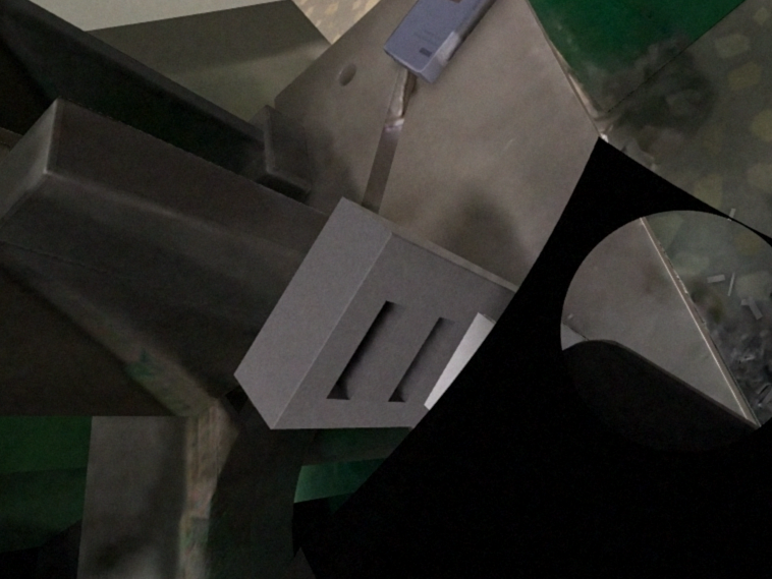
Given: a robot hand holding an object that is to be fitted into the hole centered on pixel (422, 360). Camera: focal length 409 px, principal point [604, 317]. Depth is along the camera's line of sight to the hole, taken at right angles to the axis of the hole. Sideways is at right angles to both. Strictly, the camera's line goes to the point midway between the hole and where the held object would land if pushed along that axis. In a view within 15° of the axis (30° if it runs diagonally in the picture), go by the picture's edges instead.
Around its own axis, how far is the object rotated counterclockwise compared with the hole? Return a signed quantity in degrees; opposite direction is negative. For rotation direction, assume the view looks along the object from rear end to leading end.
2
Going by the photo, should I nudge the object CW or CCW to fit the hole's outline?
Nudge it 2° CW.
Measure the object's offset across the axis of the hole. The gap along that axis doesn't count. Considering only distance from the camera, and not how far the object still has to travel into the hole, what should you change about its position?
Move it farther from the camera
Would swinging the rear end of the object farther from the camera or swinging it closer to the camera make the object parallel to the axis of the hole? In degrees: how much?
1° closer
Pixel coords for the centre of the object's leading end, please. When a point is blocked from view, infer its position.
[455, 359]
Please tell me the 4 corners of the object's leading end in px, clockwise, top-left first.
[478, 312], [486, 314], [433, 404], [423, 404]
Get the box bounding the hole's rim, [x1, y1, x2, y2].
[387, 316, 455, 402]
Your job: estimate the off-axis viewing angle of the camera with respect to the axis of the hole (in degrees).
48
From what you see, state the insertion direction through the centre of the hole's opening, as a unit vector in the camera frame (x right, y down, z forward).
[-0.76, -0.48, 0.44]
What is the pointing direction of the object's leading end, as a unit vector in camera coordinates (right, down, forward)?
[-0.77, -0.49, 0.42]
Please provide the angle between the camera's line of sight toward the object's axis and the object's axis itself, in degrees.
53
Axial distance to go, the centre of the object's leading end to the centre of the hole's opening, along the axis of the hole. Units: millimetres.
34.1 mm
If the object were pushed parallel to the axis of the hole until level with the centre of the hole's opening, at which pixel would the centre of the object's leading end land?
[400, 311]
